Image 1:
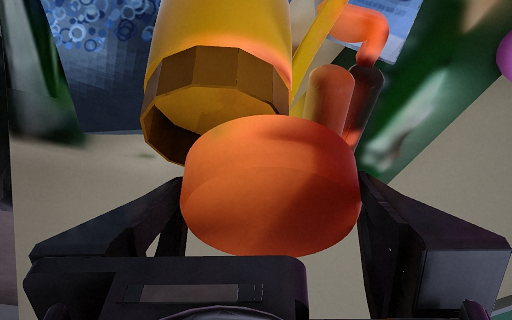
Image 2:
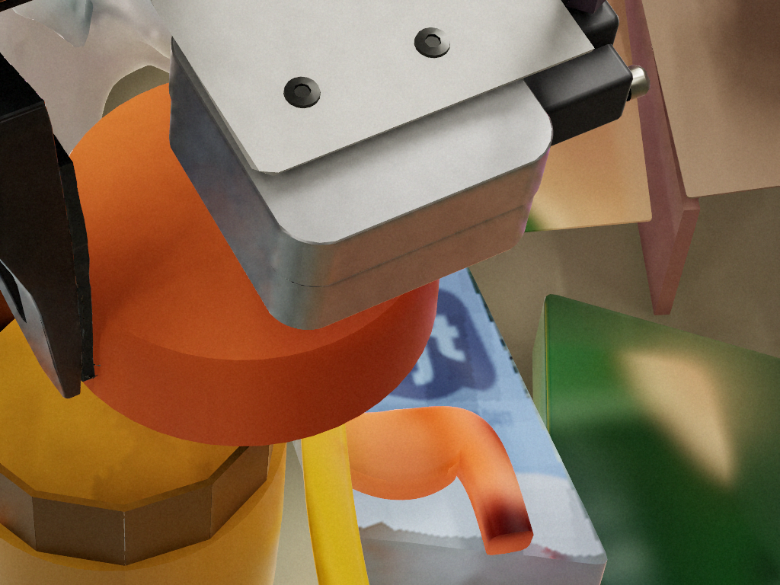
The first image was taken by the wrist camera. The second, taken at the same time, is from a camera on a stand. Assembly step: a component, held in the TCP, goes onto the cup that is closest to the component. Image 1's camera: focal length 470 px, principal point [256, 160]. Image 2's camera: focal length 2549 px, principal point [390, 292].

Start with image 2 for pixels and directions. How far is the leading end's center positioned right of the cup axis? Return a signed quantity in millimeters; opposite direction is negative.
24

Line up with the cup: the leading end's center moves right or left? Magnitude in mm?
24 mm left

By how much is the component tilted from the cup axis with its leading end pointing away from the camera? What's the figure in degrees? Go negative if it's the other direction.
-5

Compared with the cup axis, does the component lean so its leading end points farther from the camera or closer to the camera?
Closer

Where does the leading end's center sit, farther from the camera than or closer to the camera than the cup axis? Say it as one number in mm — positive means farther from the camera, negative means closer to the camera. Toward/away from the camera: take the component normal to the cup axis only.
5

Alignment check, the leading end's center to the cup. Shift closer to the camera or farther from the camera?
Closer
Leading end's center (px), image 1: [270, 172]
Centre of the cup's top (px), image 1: [214, 135]
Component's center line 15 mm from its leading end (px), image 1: [270, 201]
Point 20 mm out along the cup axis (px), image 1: [211, 174]
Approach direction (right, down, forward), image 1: [0.03, -0.83, 0.56]
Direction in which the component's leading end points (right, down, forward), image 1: [0.02, -0.78, 0.63]
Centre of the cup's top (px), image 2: [112, 360]
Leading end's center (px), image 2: [243, 291]
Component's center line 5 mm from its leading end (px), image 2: [243, 274]
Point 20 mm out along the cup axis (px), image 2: [111, 300]
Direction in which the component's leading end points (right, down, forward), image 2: [-0.04, 0.62, 0.78]
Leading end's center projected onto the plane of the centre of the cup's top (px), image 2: [241, 336]
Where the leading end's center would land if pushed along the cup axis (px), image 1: [270, 142]
